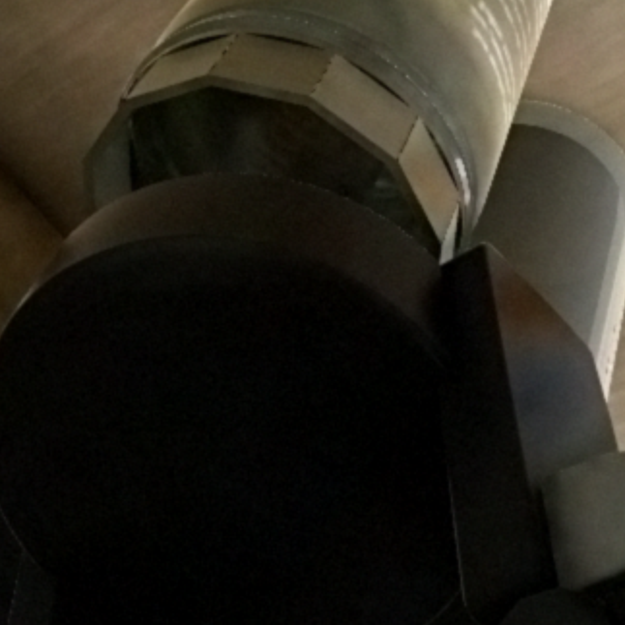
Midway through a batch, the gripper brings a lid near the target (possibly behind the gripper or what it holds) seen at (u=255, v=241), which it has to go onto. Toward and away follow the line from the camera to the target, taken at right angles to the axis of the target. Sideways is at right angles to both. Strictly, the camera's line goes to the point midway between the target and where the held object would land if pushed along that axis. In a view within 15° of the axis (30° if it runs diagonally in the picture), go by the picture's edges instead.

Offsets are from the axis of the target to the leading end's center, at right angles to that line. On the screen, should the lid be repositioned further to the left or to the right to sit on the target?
It should be repositioned further to the left.
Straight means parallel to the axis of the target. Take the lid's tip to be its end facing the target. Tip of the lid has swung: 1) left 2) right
1
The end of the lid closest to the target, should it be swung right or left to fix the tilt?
It should be swung right.
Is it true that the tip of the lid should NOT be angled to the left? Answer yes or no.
yes
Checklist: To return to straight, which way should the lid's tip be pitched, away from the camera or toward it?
The tip should be pitched 11.9° toward the camera.
